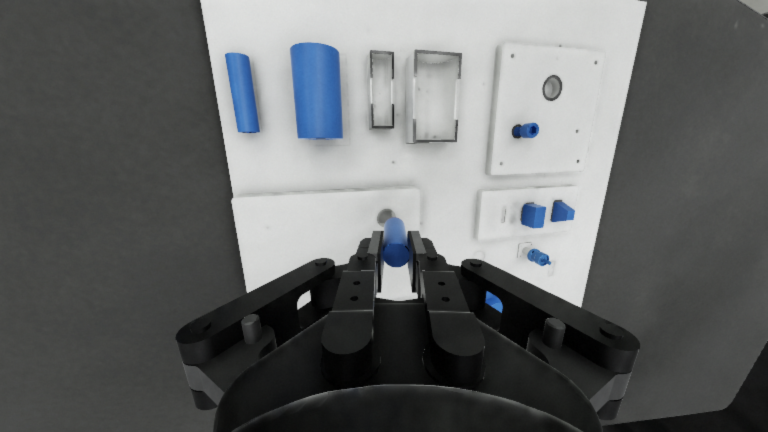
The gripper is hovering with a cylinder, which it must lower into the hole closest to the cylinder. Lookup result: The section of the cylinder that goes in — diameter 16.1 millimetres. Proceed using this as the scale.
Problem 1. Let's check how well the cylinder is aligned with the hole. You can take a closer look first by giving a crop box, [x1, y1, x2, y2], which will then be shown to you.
[360, 180, 460, 280]
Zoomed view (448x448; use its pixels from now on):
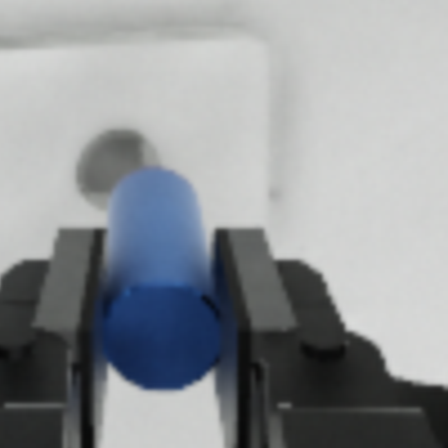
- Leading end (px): x=154, y=210
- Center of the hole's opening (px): x=118, y=171
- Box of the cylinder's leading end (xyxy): [107, 165, 200, 253]
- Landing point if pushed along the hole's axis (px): x=116, y=170
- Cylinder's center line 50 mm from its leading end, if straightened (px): x=258, y=320
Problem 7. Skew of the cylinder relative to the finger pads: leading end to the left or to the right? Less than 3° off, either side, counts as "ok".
ok
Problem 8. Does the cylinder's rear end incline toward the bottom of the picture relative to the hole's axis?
Yes
